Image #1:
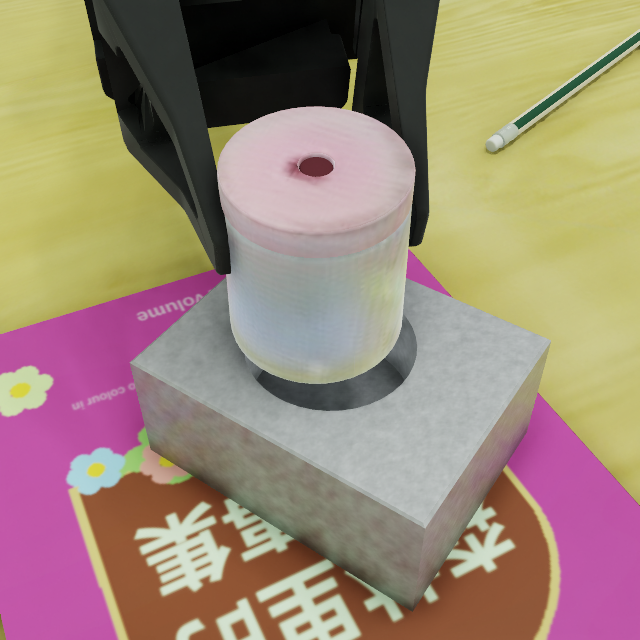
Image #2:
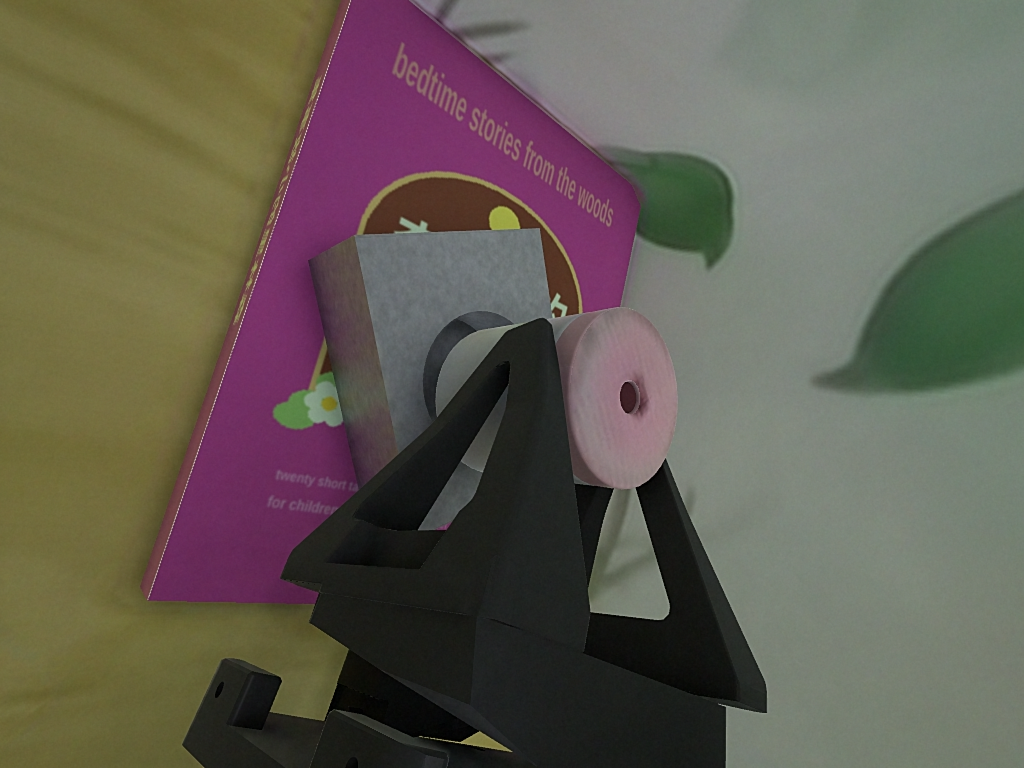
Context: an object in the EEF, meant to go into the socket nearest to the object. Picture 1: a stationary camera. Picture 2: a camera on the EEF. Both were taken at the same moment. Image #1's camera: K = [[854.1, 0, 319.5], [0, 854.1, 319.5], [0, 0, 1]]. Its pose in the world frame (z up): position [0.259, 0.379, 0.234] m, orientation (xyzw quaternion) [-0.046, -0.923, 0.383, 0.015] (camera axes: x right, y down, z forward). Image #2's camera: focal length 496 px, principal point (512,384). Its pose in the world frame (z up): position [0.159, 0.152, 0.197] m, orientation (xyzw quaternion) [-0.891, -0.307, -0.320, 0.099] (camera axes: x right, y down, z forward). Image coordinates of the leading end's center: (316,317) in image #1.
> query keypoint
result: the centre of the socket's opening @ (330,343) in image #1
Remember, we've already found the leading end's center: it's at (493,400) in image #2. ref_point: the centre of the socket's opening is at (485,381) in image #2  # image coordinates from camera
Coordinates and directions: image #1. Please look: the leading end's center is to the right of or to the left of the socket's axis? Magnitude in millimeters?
4.0 mm left

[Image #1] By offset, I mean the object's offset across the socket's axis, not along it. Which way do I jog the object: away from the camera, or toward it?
toward

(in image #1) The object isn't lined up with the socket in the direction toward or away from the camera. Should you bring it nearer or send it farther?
Nearer

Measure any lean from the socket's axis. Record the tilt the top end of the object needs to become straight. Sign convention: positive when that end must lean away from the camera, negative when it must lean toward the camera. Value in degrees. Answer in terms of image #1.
4.2°

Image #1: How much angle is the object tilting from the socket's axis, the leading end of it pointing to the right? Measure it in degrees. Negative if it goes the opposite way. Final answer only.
-0.6
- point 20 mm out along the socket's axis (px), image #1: (330,292)
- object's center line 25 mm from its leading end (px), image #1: (316,255)
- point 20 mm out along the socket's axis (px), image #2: (522,383)
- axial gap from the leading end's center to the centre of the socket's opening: 5.4 mm
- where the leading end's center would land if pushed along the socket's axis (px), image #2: (484,399)
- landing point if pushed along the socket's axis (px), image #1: (316,331)

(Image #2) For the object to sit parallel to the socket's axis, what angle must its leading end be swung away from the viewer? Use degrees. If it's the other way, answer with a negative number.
2.3
